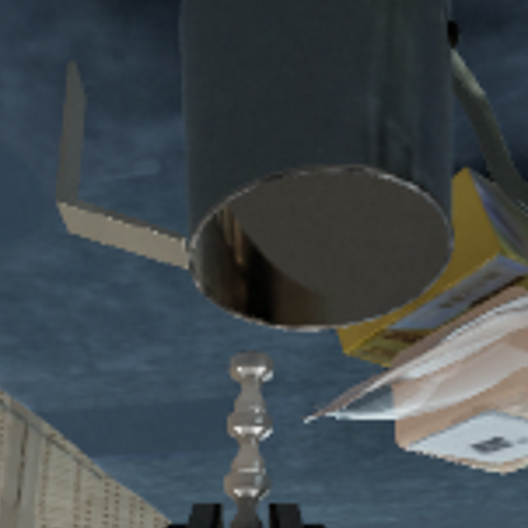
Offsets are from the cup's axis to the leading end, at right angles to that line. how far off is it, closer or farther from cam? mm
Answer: farther, 12.7 mm

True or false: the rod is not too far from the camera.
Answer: False

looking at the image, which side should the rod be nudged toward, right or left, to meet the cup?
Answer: right
